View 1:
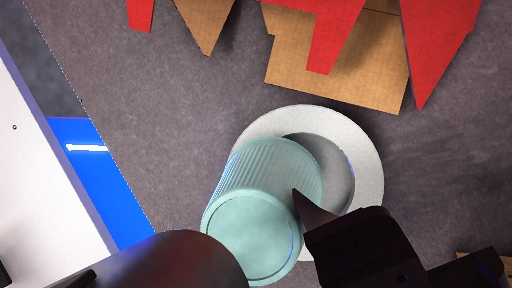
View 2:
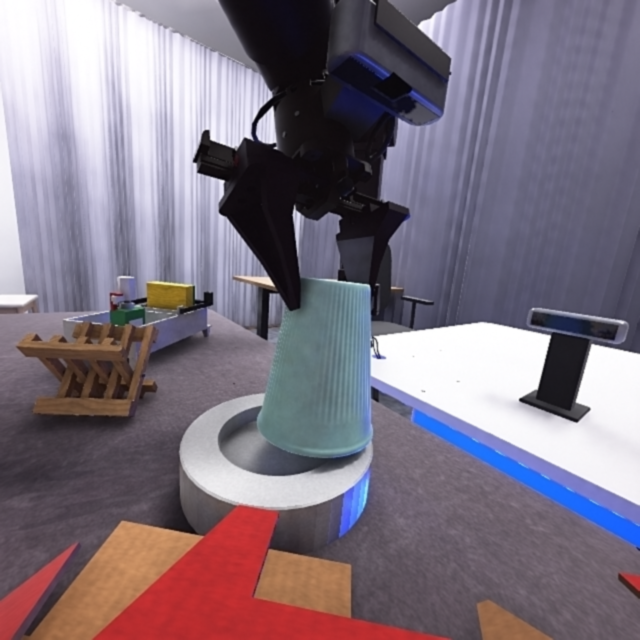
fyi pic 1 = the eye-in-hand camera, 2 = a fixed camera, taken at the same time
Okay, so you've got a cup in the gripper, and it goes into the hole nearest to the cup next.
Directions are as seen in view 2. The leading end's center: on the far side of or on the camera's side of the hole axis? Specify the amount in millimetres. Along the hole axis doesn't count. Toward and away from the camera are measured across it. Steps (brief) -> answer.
Leading end at (314, 424), hole at (280, 433)
Gap along the axis ≈ 6.0 mm
Pushed straight in, it lands at (314, 431)
Its miss has a component of 3.4 px away from the camera
Scale that way ≈ 0.78 px/mm
Offset = 3.4 / 0.78 = 4.4 mm
Final answer: far side, 4.4 mm
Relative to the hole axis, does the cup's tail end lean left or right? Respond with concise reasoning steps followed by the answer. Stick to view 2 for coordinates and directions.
Leading end at (314, 424)
50 mm back along its center line: (322, 359)
If it were straight, that would be at (320, 360)
The difference has a component of 2.1 px right
At about 1.39 px/mm, that's 2.1 / 1.39 = 1.5 mm
Its tail end leans asin(1.5 / 50) = 2° that way, so its leading end points left
Final answer: right
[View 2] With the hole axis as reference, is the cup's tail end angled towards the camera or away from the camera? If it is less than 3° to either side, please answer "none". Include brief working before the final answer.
If it were straight, the cup would be seen about 59° from end-on
It's seen about 63° from end-on
Its tail end leans 63 - 59 = 4° away from the camera, so its leading end points towards the camera
Final answer: away
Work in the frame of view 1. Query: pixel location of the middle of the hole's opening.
(302, 183)
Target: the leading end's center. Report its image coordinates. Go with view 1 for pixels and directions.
(272, 186)
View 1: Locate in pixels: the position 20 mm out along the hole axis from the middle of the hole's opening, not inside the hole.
(302, 188)
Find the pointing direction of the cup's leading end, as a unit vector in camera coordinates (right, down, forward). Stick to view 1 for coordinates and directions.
[0.16, -0.13, 0.98]
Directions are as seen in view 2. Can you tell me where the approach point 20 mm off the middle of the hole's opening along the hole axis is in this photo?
(282, 407)
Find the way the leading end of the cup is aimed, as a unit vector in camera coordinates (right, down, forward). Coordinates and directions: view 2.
[-0.11, 0.99, 0.12]
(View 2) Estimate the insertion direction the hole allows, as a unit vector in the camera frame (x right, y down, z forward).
[-0.08, 0.98, 0.20]
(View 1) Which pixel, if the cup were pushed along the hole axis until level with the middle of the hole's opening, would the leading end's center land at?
(272, 185)
